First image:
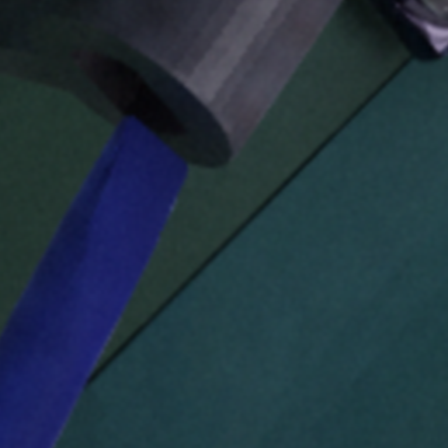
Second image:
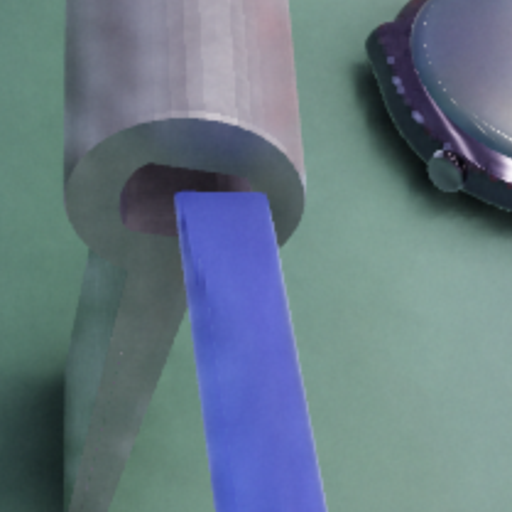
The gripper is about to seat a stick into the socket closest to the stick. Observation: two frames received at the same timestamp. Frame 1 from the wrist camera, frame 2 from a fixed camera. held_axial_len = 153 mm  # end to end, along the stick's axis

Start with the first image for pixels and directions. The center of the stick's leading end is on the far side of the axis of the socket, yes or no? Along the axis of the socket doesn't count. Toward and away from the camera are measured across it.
No
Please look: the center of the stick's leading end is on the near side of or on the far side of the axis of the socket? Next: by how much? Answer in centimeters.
Near side, 0.3 cm
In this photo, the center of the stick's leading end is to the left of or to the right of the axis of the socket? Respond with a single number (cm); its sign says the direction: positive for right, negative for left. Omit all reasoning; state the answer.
0.5
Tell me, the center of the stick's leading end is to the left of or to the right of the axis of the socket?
Right
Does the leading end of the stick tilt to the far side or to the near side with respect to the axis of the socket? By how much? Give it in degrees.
Far side, 5.6°
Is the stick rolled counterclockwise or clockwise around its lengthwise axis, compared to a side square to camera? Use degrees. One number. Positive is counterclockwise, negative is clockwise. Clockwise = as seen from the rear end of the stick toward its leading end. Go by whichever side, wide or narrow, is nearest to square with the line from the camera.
-32.8
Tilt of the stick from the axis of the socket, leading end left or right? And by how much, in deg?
Left, 6.4°
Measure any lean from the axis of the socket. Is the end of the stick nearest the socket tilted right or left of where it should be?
left
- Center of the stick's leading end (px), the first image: (158, 139)
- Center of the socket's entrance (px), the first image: (128, 93)
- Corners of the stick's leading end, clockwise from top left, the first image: (122, 112), (131, 111), (193, 166), (184, 166)
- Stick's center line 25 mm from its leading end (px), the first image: (29, 383)
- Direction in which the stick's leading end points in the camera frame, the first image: [0.48, -0.82, 0.31]
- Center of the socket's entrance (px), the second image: (186, 204)
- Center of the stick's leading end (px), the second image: (220, 194)
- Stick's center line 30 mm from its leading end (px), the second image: (260, 448)
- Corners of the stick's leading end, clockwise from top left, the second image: (173, 188), (267, 189), (265, 200), (173, 199)
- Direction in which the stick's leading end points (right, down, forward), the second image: [-0.17, -0.77, 0.62]
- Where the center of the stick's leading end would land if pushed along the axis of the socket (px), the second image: (218, 170)
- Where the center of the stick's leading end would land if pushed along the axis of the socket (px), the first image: (175, 114)
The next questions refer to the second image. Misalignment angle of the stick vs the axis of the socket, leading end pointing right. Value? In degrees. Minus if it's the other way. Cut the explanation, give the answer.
-3.7
